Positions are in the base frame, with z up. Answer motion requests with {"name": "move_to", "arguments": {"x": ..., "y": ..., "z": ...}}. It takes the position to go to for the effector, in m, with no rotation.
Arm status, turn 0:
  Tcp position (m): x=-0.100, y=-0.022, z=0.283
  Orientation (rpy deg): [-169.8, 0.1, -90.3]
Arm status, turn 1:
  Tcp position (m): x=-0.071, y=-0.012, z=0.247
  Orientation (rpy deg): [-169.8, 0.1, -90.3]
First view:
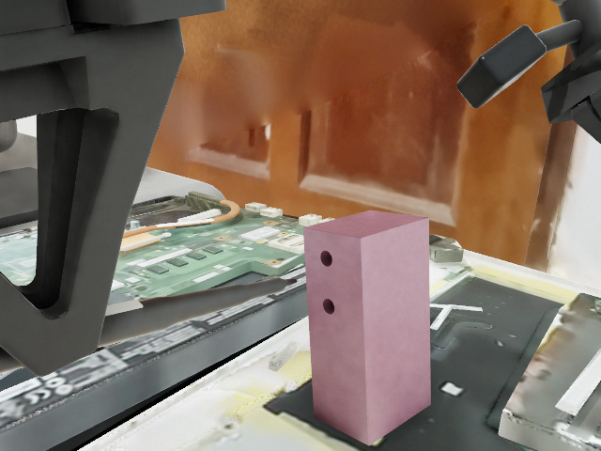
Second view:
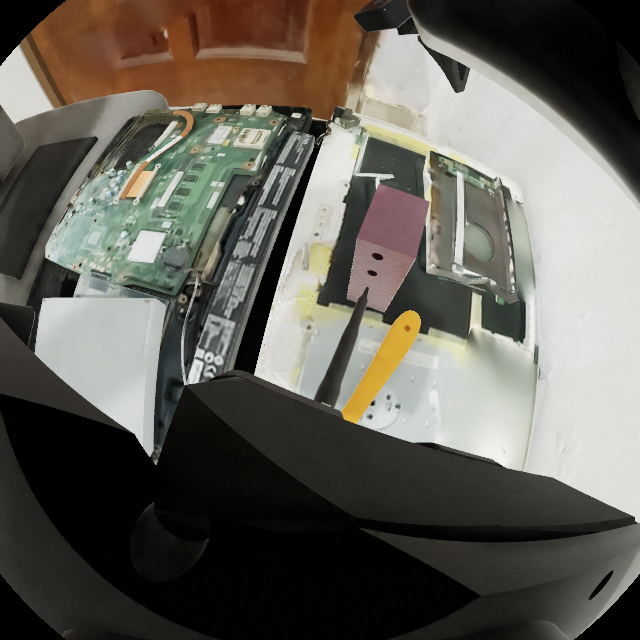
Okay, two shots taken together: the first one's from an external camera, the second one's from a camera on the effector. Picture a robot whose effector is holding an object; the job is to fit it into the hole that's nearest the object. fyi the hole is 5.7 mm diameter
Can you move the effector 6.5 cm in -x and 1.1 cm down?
{"name": "move_to", "arguments": {"x": -0.136, "y": -0.012, "z": 0.236}}
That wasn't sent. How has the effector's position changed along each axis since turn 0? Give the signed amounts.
x=0.029, y=0.010, z=-0.036
